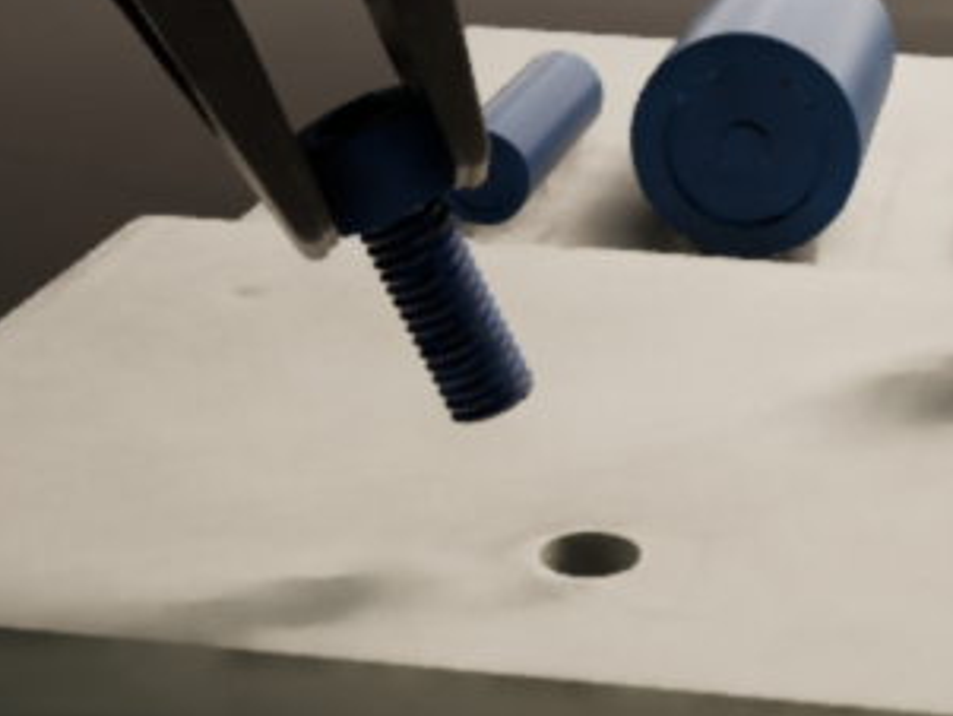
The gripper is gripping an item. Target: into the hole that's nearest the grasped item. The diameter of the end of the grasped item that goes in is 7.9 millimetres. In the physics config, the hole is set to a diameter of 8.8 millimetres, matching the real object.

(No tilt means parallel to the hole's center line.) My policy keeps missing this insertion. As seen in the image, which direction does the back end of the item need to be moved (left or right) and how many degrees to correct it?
Right, 24 degrees

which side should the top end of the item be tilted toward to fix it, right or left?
right
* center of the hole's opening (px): (589, 553)
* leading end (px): (494, 401)
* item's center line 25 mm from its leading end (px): (366, 147)
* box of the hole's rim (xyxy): [538, 531, 640, 576]
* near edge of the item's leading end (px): (494, 420)
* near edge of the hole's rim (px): (590, 576)
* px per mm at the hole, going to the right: 11.4
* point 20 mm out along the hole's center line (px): (591, 341)

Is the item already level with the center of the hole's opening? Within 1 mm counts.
no
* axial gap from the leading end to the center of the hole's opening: 14.5 mm
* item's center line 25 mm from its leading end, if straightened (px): (493, 121)
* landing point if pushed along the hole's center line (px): (495, 553)
